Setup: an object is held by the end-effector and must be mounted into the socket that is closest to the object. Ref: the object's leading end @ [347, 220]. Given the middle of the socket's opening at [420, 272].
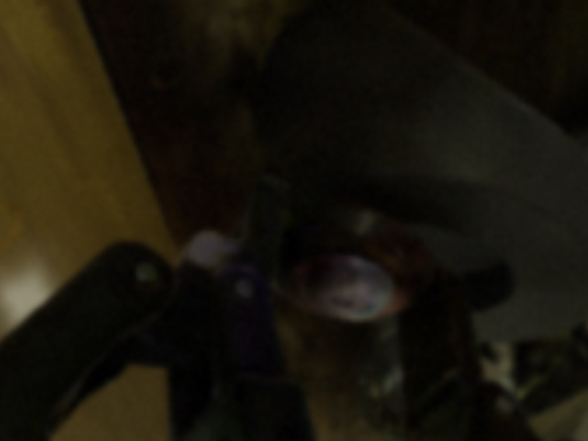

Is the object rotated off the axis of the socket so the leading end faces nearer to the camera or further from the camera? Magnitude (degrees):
further, 1°
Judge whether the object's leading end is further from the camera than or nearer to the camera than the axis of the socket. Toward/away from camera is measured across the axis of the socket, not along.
nearer
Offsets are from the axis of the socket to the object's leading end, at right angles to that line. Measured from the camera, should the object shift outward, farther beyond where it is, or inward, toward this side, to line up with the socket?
Outward
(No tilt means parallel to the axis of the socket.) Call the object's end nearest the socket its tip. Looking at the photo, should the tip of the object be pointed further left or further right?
It should be pointed further right.
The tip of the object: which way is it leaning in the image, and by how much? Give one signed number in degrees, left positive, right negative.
4°
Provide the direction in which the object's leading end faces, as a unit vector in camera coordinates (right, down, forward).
[0.23, -0.80, 0.56]
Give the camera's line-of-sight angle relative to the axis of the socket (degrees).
62°
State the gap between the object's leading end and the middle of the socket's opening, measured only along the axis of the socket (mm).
2.2 mm
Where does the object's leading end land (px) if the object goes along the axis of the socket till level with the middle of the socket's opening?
[349, 214]
